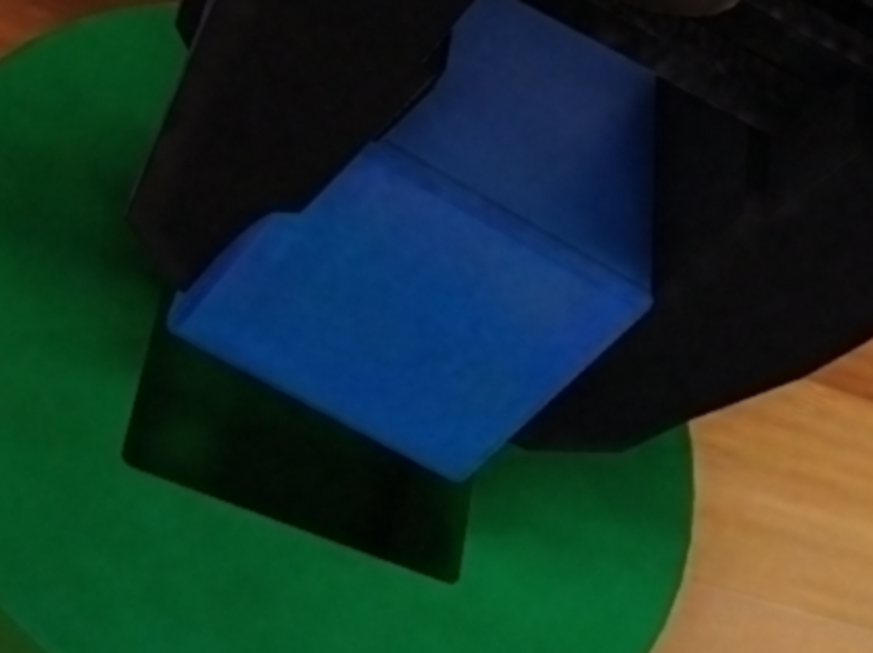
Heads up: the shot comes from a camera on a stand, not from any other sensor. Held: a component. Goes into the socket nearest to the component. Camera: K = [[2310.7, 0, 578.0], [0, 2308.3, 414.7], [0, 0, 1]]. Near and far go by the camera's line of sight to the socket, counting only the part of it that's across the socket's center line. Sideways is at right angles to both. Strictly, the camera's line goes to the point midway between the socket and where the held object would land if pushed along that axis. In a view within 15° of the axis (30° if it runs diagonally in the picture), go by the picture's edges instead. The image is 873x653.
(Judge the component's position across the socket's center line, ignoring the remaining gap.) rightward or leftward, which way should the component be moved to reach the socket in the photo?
rightward
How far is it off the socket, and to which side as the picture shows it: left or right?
3 mm to the left
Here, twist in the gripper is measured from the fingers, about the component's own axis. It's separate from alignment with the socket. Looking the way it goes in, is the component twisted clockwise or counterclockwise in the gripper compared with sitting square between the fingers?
It's twisted clockwise in the gripper.
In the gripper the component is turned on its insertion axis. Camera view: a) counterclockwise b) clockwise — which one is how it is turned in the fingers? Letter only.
b
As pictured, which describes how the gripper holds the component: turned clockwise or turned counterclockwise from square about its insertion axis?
It's held turned clockwise from square.
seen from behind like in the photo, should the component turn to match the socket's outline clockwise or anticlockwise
anticlockwise
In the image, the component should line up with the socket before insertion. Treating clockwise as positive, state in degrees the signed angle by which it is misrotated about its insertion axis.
+6°
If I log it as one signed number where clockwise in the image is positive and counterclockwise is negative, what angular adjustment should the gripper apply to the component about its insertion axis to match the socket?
-6°
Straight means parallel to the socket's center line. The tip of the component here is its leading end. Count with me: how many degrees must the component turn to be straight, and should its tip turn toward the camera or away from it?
6 degrees, away from the camera.
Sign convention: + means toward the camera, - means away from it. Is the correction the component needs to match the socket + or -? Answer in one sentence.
The correction is +.
